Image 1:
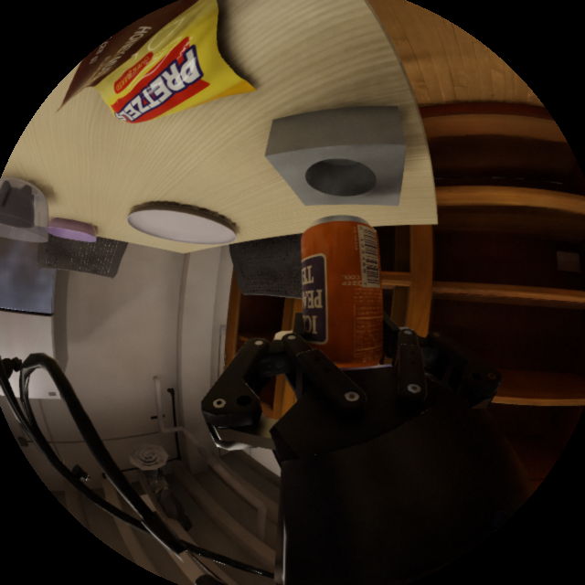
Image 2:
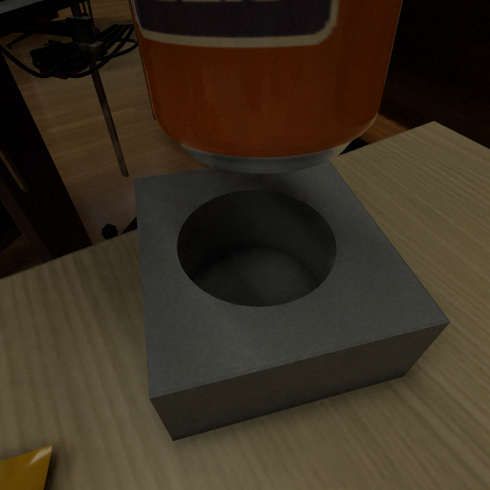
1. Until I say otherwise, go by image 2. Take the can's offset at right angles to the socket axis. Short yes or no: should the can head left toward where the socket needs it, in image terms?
Yes
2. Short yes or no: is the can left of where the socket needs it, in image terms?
No
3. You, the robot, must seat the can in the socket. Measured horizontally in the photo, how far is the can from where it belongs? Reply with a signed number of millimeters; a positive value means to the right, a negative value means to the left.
+0.9 mm
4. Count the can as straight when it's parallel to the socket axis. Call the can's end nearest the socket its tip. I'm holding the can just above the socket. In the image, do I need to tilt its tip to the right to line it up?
No
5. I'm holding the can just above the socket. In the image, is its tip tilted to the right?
Yes
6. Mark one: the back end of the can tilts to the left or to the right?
left
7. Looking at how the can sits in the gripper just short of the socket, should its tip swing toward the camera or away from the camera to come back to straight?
Its tip should swing 7° away from the camera.
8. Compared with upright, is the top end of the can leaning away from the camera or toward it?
away
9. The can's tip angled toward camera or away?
toward
